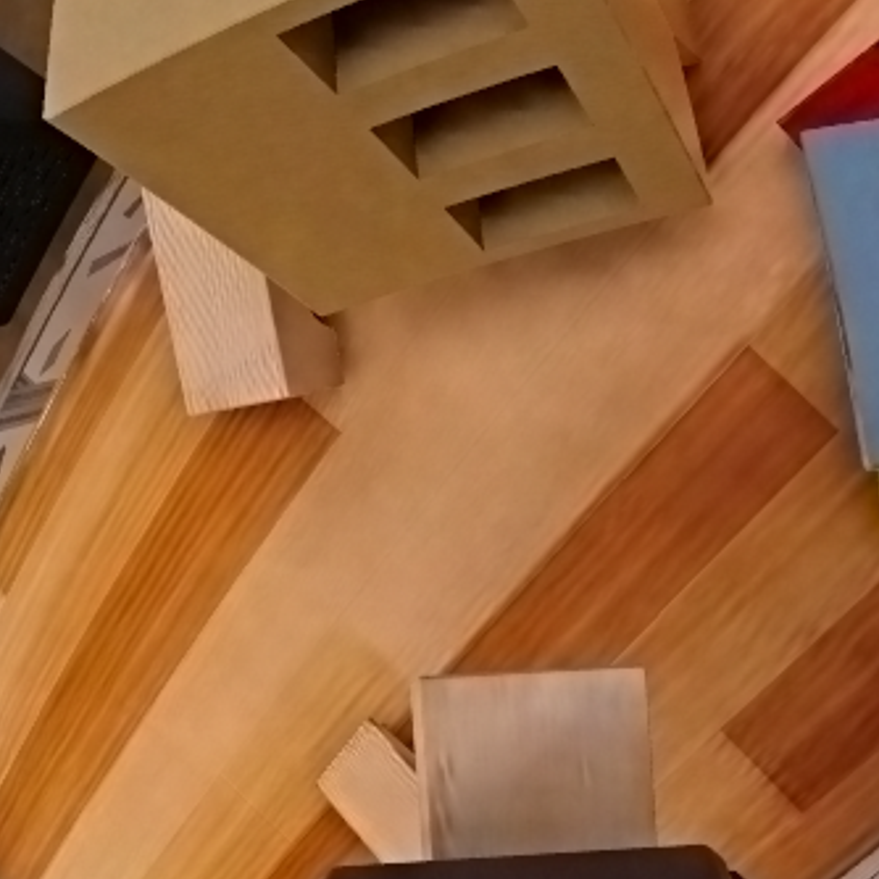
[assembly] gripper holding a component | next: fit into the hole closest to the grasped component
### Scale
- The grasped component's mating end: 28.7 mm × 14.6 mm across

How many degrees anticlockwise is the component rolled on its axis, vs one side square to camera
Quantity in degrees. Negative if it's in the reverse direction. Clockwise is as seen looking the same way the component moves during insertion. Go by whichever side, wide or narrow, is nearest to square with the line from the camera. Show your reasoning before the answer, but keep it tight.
Across its leading end, its midline runs from (414, 680) to (630, 668)
Square to the camera, that would run from (414, 682) to (633, 666)
So it's rolled about 11° clockwise
So: -11
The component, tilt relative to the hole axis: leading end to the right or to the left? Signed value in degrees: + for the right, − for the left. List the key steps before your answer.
Leading end at (523, 673)
20 mm back along its center line: (535, 827)
If it were straight, that would be at (537, 826)
The difference has a component of 2.5 px to the left
At about 7.77 px/mm, that's 2.5 / 7.77 = 0.3 mm
Its back end leans asin(0.3 / 20) = 1° that way, so its leading end points to the right
So: 1
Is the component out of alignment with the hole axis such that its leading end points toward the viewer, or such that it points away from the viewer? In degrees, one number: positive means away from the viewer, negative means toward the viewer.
-7
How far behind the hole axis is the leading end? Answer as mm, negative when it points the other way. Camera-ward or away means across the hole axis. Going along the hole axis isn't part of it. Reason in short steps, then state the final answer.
Leading end at (523, 673), hole at (483, 125)
Gap along the axis ≈ 90.4 mm
Pushed straight in, it lands at (462, 116)
Its miss has a component of 10.4 px toward the viewer
Scale that way ≈ 3.82 px/mm
Offset = 10.4 / 3.82 = 2.7 mm
So: -2.7
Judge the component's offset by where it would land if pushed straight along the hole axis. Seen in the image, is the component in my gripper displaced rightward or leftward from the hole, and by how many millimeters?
Leftward, 3.1 mm
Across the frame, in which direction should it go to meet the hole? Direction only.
right
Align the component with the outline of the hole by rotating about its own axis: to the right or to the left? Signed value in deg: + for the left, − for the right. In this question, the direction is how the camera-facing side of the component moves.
31
